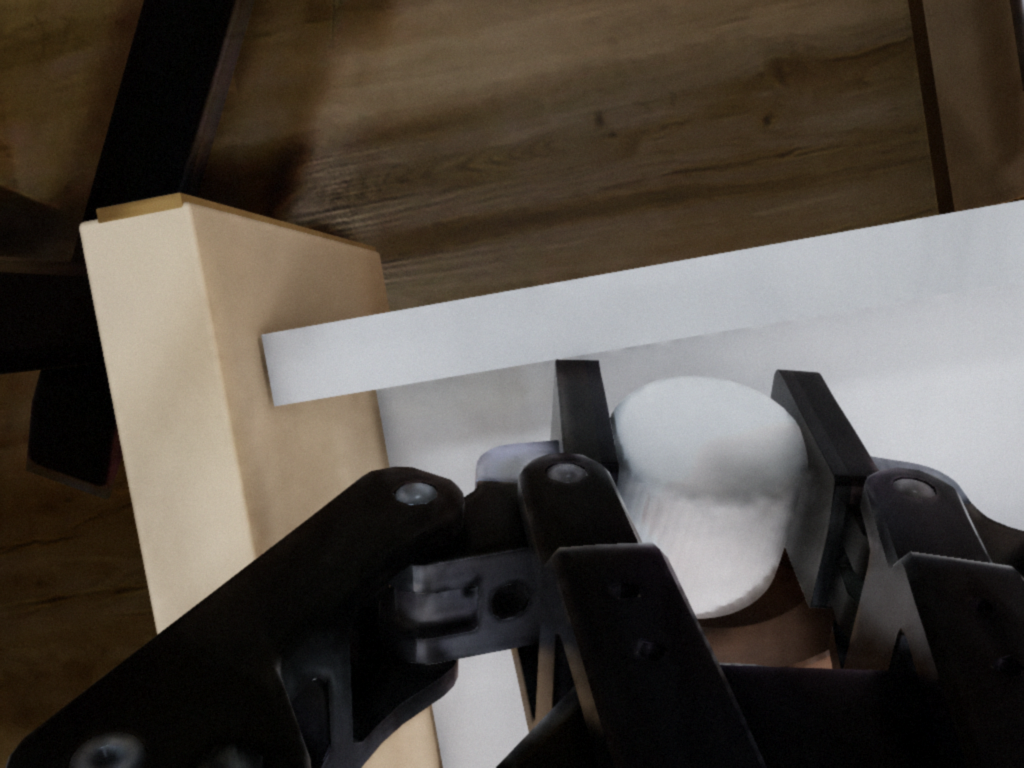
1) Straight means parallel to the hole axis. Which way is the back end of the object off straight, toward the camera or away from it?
Toward the camera, by 7°.
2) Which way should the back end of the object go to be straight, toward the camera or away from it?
Away from the camera, by 7°.
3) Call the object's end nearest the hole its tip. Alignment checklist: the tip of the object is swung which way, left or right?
left
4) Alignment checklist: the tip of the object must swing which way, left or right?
right
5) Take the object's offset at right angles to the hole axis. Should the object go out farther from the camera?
Yes
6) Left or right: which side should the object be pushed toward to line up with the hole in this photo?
right
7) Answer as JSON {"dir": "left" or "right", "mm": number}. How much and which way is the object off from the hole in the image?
{"dir": "left", "mm": 6.5}
